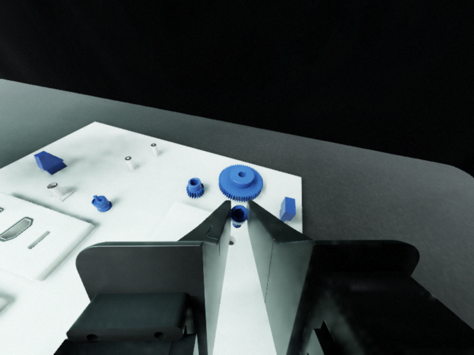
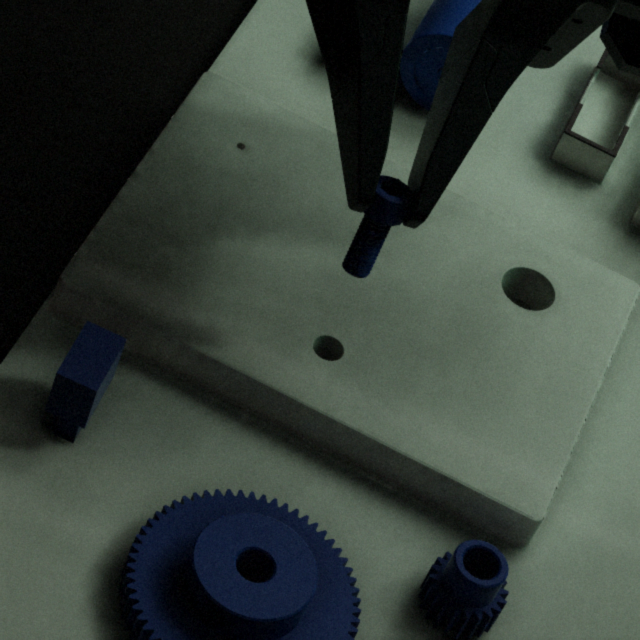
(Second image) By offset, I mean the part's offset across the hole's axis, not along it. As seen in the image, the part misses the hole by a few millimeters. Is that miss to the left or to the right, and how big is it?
To the left, 2 mm
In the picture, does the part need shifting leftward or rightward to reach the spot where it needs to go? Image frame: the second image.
It needs shifting rightward.
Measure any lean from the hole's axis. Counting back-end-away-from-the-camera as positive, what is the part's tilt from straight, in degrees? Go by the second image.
13 degrees
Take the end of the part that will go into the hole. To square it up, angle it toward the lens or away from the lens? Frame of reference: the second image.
Away from the lens
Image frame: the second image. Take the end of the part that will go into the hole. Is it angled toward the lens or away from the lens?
Toward the lens
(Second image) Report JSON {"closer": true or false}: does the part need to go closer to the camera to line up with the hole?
{"closer": false}
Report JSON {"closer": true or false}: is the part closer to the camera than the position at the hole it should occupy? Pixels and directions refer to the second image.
{"closer": true}
